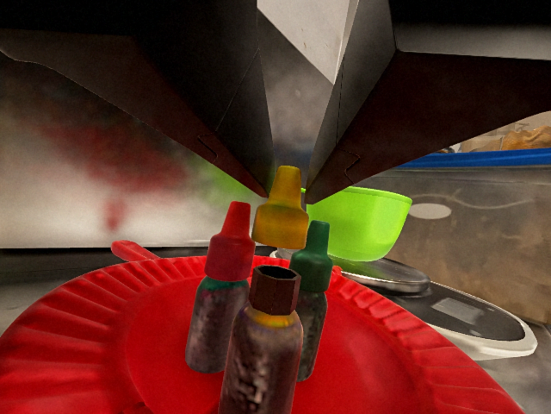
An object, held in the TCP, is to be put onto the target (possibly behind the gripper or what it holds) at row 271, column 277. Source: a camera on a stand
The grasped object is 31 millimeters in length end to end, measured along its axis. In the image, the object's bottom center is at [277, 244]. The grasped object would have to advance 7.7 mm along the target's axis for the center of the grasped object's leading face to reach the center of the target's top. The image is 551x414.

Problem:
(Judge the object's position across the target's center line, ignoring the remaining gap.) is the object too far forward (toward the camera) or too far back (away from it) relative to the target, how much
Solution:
too far back, 9.8 mm

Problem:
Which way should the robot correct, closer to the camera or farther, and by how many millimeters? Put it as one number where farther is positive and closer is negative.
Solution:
-9.8 mm

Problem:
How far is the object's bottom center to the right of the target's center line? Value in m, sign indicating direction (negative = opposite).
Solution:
-0.0017

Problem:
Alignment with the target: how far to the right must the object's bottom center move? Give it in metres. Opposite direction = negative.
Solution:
0.0017

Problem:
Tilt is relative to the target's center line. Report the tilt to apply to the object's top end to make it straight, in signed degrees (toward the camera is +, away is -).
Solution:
+2°

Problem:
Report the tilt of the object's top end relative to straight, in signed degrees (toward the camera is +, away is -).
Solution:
-2°
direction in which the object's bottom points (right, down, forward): [-0.16, 0.99, -0.04]
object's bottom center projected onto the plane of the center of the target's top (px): [274, 263]
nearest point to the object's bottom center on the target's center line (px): [281, 249]
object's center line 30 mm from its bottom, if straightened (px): [290, 168]
